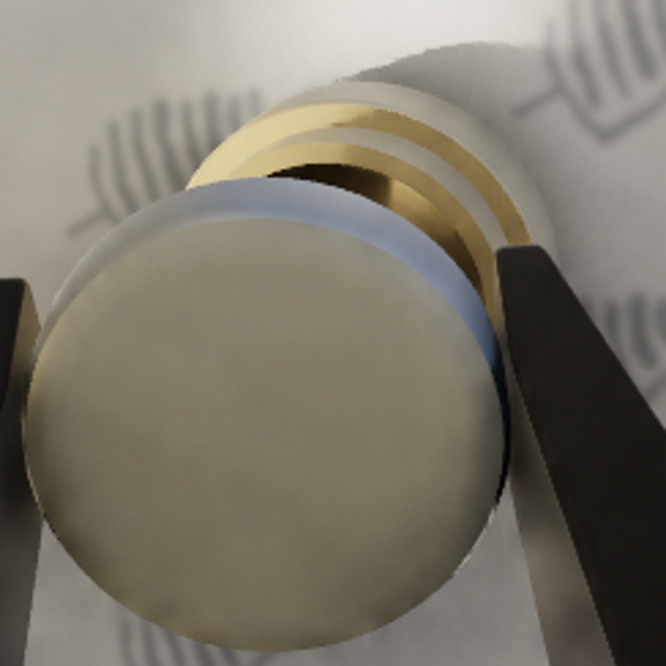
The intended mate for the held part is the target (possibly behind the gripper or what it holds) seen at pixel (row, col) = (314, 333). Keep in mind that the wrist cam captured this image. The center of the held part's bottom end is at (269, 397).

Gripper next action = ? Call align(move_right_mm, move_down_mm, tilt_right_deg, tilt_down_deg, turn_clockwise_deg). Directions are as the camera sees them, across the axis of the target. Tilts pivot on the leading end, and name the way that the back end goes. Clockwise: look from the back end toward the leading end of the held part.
align(-0.3, 0.4, -12, -6, 0)
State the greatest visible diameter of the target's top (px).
356 px
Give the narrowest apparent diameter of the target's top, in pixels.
328 px
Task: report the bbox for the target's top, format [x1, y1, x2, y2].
[165, 141, 508, 482]
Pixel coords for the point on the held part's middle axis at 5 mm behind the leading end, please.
(265, 424)
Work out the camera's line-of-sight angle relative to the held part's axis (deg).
26°
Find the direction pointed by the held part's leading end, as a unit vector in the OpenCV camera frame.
[0.05, -0.29, 0.96]
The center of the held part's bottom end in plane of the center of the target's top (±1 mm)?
no
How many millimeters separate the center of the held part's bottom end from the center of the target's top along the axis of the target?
24.5 mm
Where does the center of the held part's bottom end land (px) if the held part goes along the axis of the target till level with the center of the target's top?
(336, 310)
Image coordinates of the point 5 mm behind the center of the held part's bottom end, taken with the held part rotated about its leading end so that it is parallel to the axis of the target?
(253, 418)
